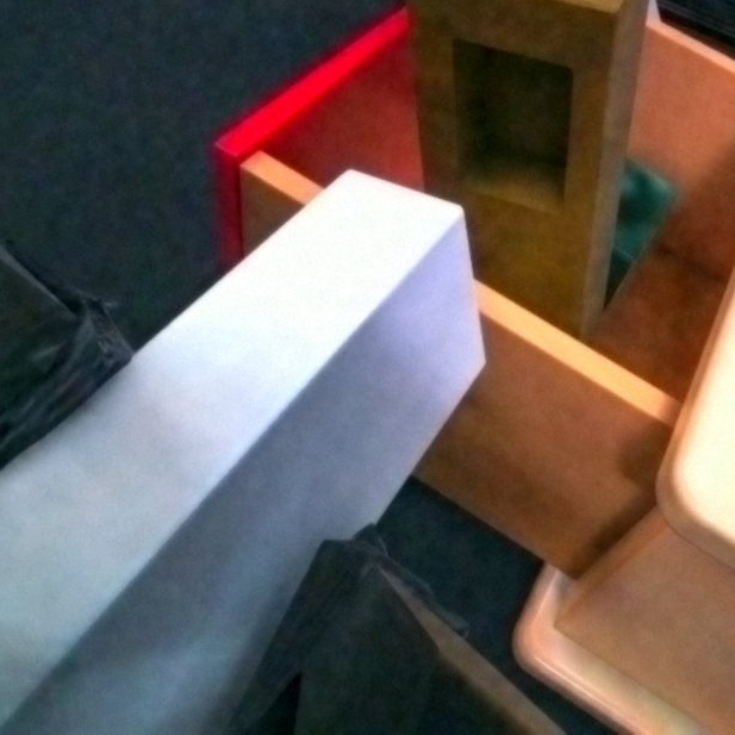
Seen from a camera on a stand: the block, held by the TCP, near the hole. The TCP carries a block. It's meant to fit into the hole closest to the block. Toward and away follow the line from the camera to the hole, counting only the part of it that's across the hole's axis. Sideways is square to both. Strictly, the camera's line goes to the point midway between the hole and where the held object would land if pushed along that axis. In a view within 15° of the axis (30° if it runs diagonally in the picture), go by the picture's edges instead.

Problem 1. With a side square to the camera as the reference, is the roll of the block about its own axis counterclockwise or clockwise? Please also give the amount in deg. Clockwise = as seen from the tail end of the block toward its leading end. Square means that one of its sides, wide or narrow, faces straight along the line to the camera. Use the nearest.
counterclockwise, 34°

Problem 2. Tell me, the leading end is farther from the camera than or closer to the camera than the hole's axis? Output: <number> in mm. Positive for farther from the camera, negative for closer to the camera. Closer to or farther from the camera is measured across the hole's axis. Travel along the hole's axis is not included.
-0.6

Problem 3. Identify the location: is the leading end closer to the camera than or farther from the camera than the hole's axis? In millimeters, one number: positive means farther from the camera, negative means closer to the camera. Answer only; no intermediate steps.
-0.6

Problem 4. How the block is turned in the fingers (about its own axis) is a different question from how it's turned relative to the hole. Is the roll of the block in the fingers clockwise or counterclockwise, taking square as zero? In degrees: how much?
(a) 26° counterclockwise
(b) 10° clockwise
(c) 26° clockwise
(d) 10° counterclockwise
a

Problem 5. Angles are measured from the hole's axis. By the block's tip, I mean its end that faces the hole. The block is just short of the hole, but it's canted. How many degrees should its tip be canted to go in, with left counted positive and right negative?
+7°

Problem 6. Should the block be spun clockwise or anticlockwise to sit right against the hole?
clockwise

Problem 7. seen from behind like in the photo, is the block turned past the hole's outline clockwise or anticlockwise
anticlockwise

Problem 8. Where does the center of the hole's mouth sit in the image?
(510, 133)

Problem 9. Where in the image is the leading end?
(422, 269)

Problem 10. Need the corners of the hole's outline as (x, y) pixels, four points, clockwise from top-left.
(451, 37), (573, 68), (562, 217), (459, 186)

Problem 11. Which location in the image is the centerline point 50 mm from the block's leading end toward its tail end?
(161, 569)

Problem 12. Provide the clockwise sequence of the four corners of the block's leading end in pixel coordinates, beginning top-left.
(347, 164), (466, 203), (488, 363), (388, 321)

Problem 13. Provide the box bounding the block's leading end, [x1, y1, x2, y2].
[347, 164, 488, 363]

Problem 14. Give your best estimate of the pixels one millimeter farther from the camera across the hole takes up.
3.5

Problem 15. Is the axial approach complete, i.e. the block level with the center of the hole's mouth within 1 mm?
no

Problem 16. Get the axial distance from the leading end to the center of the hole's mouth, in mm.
37.5 mm

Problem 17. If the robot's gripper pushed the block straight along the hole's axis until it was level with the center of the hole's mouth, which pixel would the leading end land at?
(511, 131)
